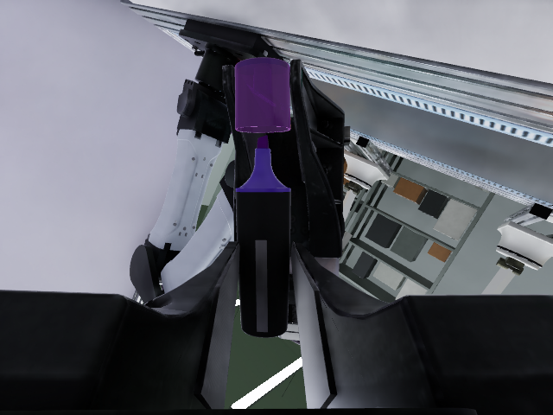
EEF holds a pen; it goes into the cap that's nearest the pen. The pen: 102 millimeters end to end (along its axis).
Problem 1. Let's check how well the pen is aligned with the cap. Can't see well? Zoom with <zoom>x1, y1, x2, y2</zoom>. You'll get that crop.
<zoom>210, 100, 320, 210</zoom>
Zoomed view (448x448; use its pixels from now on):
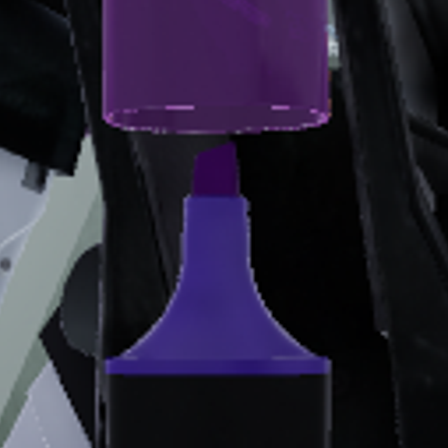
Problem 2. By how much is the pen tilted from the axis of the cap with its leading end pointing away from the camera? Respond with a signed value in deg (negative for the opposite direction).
-1
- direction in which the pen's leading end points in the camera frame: [0.00, -1.00, -0.09]
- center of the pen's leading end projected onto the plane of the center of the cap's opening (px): (216, 122)
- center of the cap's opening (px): (216, 119)
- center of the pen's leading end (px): (216, 142)
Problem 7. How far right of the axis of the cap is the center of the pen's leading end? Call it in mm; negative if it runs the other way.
0
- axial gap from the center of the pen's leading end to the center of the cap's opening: 2 mm
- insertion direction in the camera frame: [-0.01, -1.00, -0.08]
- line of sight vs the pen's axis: 81°
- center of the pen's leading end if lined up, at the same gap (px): (216, 140)
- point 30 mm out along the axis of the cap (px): (218, 371)
